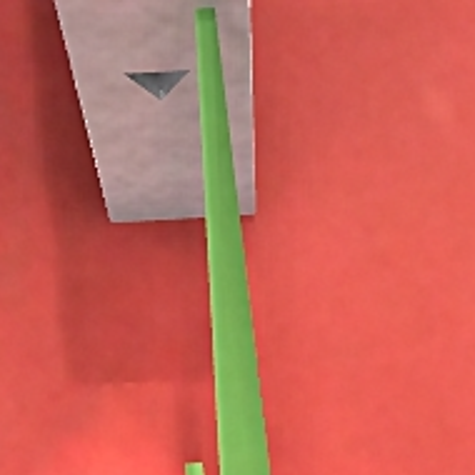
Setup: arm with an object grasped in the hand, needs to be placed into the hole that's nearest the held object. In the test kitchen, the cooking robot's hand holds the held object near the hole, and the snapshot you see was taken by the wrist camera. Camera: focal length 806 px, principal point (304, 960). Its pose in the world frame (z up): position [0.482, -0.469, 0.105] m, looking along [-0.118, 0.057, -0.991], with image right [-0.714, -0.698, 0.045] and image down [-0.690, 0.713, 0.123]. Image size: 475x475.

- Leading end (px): (205, 10)
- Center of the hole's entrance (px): (158, 86)
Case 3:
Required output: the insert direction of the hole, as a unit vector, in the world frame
[0.76, -0.66, 0.00]
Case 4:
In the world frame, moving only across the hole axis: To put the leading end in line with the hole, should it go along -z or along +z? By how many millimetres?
7.7 mm -z
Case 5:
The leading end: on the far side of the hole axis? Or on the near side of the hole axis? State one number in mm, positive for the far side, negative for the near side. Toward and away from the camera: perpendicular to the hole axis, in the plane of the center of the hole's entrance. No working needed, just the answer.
-7.8
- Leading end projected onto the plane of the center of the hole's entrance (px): (204, 5)
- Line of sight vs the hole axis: 50 degrees
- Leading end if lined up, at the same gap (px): (159, 91)
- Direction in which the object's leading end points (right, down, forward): [-0.08, -1.00, -0.04]
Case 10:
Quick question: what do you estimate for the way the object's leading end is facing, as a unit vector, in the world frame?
[0.75, -0.66, -0.08]
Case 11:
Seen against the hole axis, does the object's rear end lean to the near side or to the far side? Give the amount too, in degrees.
5 degrees to the near side
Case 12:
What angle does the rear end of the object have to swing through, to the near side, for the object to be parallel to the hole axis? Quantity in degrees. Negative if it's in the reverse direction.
-5
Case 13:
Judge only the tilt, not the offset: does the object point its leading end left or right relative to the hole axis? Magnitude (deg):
0 degrees
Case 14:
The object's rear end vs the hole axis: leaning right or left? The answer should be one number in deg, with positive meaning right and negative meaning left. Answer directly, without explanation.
0
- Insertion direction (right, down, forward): [-0.08, -0.99, -0.13]
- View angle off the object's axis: 43 degrees
